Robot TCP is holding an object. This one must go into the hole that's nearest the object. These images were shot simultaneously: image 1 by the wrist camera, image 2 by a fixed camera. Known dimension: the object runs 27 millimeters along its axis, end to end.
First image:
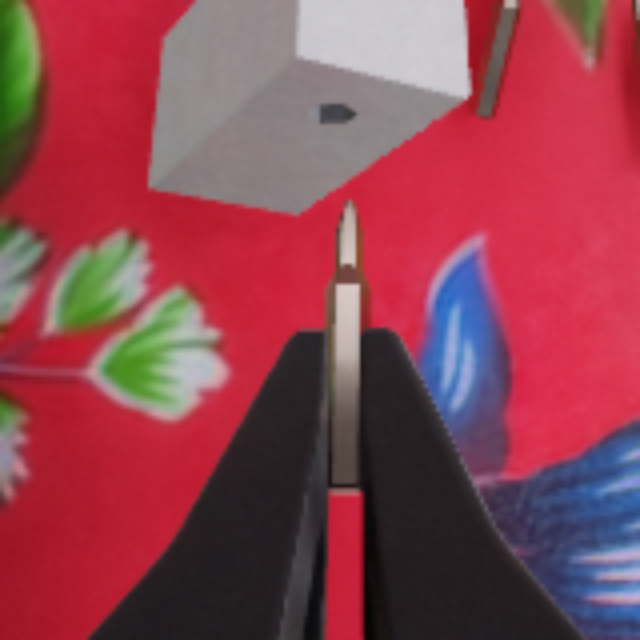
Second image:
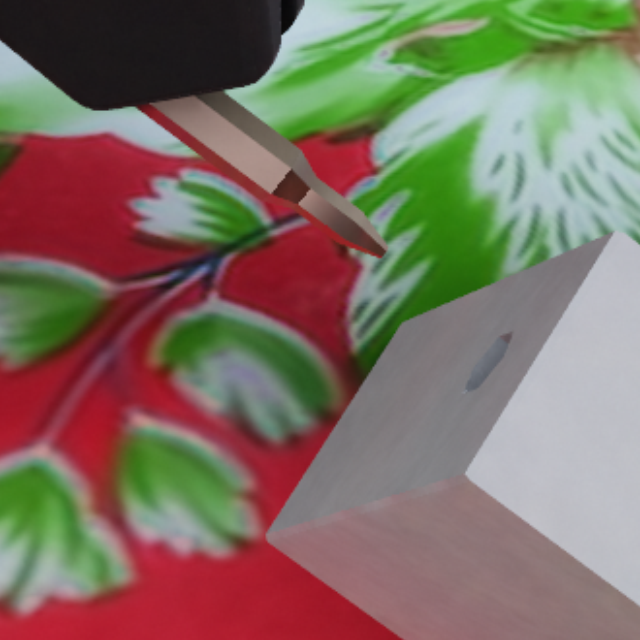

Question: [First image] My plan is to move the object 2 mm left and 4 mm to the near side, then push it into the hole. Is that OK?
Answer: No. That move goes the wrong way. Shift the object 2 mm left and 4 mm to the far side. Then slide it straight in.
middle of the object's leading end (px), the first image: (349, 201)
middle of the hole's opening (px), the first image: (331, 114)
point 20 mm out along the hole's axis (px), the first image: (330, 294)
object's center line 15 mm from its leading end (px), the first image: (347, 353)
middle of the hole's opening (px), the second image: (488, 362)
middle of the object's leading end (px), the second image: (384, 252)
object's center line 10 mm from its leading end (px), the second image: (269, 166)
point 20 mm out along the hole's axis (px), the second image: (266, 195)
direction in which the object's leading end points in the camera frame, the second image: [0.77, 0.60, 0.23]
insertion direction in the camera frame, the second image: [0.76, 0.60, 0.25]
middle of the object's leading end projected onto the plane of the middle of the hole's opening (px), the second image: (514, 350)
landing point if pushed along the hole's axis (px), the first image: (349, 98)

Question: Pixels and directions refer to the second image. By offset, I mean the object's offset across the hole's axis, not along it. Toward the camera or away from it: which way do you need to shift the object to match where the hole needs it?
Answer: Away

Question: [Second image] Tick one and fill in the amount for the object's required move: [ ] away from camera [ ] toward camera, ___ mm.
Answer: Away from camera, 4 mm
